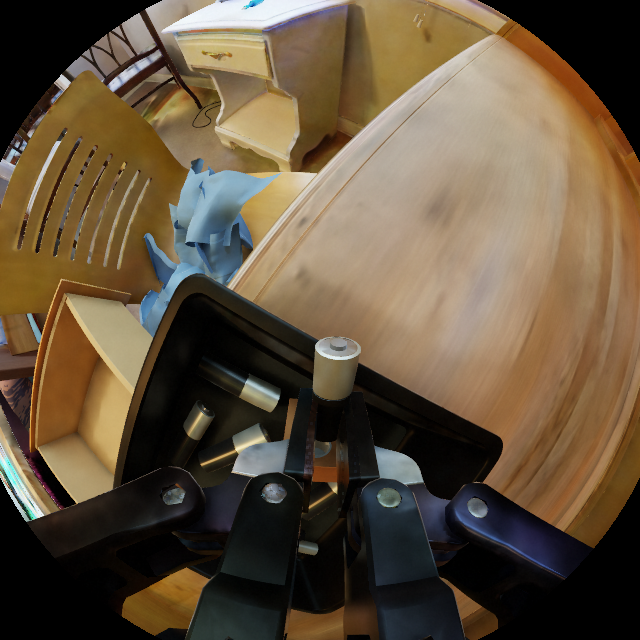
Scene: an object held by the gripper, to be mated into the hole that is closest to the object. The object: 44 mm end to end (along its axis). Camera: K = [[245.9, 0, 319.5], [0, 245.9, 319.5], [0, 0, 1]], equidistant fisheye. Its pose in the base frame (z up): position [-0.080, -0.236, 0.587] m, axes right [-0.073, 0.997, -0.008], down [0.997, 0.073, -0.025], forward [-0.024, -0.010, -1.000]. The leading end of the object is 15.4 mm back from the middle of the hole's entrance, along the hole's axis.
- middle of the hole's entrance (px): (313, 445)
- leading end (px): (325, 432)
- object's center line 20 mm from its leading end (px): (330, 401)
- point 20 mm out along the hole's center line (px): (315, 420)
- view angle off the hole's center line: 28.1°
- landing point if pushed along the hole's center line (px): (322, 450)

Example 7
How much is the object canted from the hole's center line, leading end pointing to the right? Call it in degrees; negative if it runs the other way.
+0.7

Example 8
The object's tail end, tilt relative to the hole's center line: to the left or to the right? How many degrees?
left, 0.7°

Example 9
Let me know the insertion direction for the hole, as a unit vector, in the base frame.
[0.83, -0.02, -0.56]

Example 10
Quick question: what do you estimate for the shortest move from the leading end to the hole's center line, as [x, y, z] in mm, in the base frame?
[-1.3, -4.2, -1.8]

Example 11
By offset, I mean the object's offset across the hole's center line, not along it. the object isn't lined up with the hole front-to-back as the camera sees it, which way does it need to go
back, away from the camera

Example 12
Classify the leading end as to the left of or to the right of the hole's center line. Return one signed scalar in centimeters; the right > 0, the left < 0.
+0.43

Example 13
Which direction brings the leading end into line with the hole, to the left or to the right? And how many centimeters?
left, 0.43 cm

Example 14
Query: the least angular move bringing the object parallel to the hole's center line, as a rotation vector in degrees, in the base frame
[0, 0, -1]
